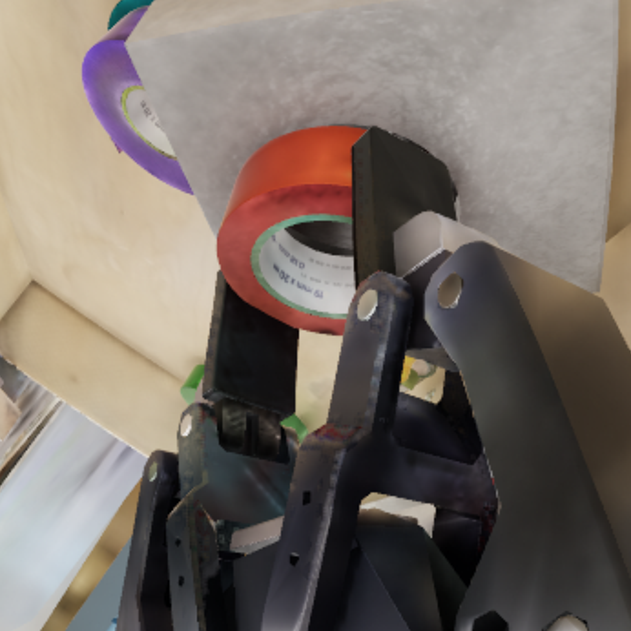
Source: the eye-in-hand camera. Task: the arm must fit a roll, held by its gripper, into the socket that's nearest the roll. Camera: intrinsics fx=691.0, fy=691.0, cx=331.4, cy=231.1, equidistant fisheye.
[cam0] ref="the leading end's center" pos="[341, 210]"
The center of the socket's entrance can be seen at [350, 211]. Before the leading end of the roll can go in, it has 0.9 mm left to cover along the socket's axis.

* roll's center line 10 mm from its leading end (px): [336, 241]
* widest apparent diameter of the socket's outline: 219 px
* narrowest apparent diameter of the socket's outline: 156 px
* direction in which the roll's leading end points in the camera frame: [0.12, -0.73, 0.67]
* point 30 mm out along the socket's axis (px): [335, 311]
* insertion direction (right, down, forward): [0.13, -0.73, 0.67]
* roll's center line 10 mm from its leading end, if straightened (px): [336, 241]
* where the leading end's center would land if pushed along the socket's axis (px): [341, 208]
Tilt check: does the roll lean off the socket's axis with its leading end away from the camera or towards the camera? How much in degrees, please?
0°
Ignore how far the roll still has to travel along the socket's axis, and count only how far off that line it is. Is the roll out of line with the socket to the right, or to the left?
left
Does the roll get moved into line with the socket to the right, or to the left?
right
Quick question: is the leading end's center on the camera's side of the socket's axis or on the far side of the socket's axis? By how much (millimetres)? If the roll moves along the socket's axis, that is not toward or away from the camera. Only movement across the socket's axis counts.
0.7 mm to the camera's side
